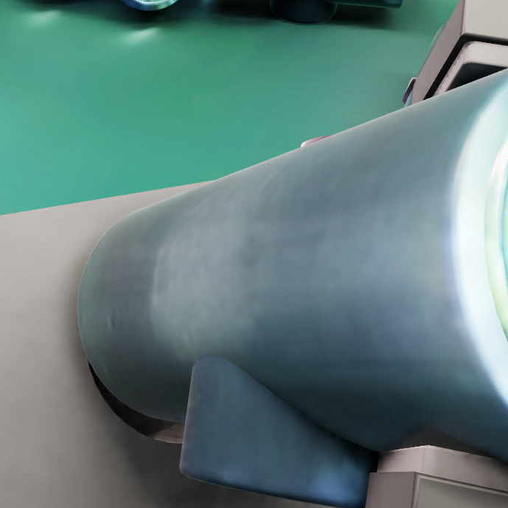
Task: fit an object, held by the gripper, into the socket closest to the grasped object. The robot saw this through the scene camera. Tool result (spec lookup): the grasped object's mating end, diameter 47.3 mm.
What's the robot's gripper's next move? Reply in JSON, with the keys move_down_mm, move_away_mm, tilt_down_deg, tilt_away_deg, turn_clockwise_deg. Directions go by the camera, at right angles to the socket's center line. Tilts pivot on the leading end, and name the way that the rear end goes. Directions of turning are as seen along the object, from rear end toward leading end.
{"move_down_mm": 5.6, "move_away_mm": 5.6, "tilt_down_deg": -1, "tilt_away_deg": 0, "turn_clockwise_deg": 0}

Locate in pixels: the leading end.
(175, 309)

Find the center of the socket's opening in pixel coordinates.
(183, 334)

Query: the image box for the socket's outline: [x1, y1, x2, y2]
[85, 230, 272, 442]

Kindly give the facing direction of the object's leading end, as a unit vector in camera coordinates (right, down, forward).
[-0.40, 0.18, 0.90]

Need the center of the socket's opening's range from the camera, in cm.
20.3 cm

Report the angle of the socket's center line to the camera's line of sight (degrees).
27

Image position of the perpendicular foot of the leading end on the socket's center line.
(200, 332)

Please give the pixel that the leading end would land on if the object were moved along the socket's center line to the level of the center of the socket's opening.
(159, 311)

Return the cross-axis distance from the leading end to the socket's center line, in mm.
7.9
